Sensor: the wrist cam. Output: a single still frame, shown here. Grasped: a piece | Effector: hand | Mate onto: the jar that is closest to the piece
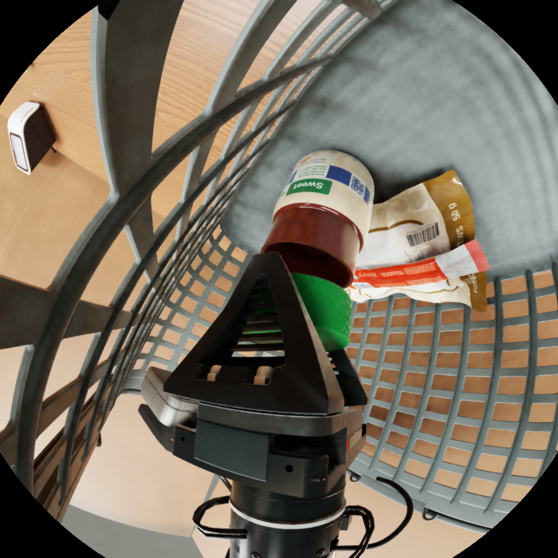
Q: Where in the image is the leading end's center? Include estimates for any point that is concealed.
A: (295, 301)
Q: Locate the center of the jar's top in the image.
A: (305, 269)
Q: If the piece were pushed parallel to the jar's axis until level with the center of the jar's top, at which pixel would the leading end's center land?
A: (304, 274)
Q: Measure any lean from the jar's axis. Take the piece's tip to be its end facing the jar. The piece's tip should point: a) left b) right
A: b
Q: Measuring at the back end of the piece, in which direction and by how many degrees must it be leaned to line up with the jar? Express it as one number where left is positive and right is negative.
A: +12°
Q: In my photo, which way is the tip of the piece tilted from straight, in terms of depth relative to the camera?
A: Away from the camera
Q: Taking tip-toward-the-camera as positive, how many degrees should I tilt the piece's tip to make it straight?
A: 8 degrees
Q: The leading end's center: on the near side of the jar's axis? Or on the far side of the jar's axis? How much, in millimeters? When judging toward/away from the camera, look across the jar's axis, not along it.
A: 8.0 mm to the far side
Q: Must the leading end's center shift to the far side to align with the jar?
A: no
